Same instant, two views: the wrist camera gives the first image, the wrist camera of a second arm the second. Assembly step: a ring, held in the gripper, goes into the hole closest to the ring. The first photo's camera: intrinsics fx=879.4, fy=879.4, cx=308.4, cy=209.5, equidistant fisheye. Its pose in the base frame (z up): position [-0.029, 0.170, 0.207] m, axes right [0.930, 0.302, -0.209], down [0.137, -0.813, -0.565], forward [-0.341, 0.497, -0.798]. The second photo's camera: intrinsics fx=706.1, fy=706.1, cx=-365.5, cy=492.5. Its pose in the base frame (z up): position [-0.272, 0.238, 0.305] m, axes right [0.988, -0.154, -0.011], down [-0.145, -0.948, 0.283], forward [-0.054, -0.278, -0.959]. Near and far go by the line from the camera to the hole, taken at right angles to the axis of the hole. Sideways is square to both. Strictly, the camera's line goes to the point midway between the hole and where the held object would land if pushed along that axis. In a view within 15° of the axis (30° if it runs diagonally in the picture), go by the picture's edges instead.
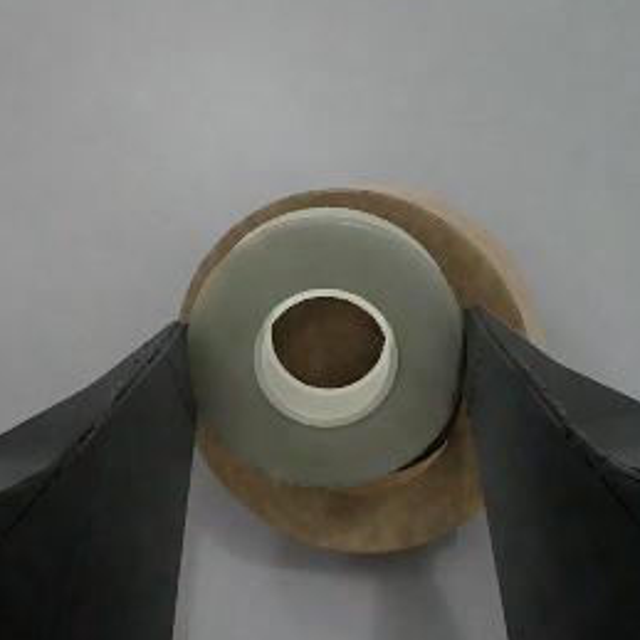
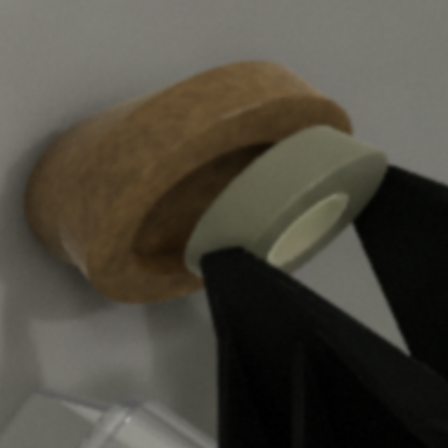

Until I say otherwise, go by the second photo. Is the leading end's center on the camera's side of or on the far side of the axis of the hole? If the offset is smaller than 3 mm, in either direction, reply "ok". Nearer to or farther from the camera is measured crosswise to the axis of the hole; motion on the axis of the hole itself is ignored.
Camera's side
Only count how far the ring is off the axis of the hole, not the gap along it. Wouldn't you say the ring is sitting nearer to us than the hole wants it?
Yes
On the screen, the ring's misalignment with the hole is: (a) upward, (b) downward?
(a) upward
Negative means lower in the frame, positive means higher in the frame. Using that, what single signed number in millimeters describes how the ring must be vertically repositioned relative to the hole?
-9 mm
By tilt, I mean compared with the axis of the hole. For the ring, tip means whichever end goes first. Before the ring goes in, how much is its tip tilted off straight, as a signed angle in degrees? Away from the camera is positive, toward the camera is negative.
-13.5°
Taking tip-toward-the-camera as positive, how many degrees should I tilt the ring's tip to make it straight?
-13.5 degrees
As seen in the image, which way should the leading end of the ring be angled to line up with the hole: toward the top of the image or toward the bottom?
top
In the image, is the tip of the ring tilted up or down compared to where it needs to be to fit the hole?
down
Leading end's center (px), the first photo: (328, 333)
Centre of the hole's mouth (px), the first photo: (341, 380)
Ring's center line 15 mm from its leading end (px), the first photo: (326, 354)
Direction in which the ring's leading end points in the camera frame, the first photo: [0.05, -0.10, 0.99]
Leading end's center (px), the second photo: (253, 202)
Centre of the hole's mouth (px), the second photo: (211, 214)
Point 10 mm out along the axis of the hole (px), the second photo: (228, 231)
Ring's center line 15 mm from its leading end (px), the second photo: (297, 226)
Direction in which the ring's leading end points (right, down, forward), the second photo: [-0.39, -0.72, 0.57]
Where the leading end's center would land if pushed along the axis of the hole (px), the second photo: (231, 181)
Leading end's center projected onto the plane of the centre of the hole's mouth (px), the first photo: (348, 322)
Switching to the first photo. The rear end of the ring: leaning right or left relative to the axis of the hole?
Right
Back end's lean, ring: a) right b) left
a
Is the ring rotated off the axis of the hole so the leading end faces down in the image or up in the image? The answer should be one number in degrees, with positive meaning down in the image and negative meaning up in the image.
-1.7
